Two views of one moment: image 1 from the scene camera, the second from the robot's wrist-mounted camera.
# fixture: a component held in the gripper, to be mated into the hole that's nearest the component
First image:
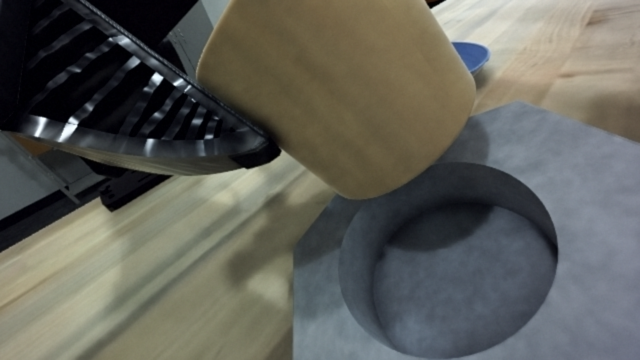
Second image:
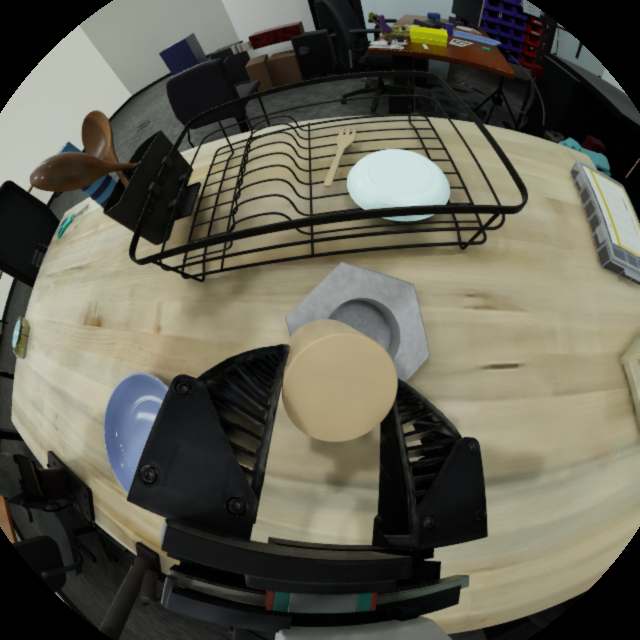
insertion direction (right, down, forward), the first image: [0.63, 0.62, 0.47]
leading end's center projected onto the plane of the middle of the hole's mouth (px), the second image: [322, 356]
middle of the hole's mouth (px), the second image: [362, 338]
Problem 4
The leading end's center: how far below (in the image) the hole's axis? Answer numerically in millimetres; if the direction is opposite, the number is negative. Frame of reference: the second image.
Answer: 13.8
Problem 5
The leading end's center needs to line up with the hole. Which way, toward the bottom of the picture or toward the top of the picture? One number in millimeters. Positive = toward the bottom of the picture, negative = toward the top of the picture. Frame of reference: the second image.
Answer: -13.8
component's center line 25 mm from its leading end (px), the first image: [343, 82]
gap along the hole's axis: 18.5 mm
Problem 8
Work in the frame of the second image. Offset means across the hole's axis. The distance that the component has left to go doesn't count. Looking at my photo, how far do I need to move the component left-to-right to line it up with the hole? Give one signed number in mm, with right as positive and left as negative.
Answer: +30.3 mm
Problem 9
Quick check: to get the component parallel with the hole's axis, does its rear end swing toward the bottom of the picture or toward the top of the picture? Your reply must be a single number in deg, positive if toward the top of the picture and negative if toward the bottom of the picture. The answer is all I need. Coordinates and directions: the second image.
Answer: 5
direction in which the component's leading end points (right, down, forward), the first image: [0.72, 0.56, 0.41]
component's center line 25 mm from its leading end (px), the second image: [331, 372]
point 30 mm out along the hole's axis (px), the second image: [372, 342]
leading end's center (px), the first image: [390, 132]
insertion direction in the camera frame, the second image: [-0.06, -0.02, 1.00]
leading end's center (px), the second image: [324, 361]
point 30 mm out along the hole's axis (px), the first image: [366, 176]
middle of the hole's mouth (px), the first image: [419, 238]
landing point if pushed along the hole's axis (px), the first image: [413, 165]
